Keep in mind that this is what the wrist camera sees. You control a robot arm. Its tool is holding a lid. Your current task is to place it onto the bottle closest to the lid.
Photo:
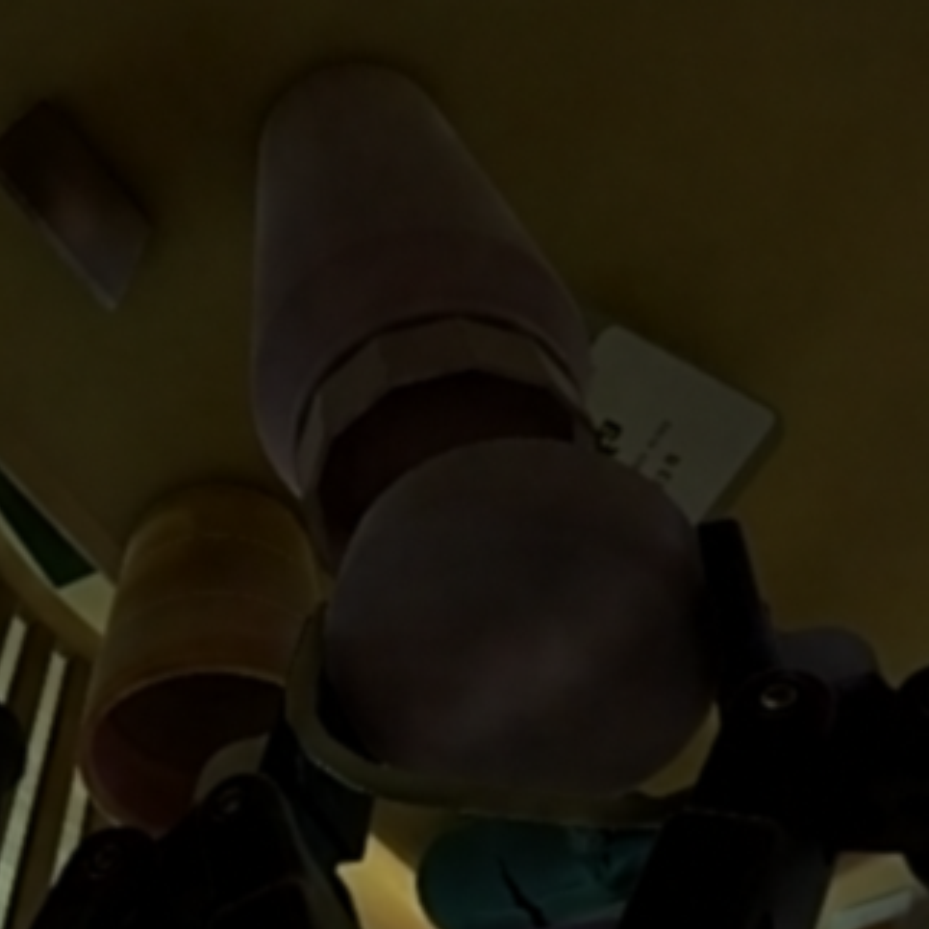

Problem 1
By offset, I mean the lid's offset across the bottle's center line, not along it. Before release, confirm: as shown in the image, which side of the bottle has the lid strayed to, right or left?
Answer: Right

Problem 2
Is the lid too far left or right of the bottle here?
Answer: right

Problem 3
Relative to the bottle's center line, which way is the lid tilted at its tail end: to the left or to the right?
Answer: Left

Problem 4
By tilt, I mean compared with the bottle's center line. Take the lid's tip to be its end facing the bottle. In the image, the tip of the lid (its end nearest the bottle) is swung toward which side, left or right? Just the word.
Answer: right

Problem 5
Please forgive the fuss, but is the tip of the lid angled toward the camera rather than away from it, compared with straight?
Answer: No

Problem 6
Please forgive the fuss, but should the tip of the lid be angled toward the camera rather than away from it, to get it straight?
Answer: Yes

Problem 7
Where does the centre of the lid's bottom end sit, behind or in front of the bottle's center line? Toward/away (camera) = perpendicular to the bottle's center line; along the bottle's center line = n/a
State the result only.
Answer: Behind

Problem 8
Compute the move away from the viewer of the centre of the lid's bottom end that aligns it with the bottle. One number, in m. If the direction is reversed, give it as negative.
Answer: -0.0086

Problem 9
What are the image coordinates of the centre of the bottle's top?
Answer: (459, 502)

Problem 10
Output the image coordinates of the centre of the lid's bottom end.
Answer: (527, 606)

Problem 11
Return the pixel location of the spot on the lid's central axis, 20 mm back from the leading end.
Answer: (521, 684)

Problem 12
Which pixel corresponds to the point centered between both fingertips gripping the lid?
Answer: (531, 594)

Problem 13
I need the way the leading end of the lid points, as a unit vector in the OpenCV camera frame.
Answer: [0.06, -0.57, 0.82]

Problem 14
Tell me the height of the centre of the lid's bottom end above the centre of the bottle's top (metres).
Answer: 0.0210 m

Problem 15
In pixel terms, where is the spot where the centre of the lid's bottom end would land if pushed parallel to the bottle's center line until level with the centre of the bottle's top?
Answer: (500, 531)
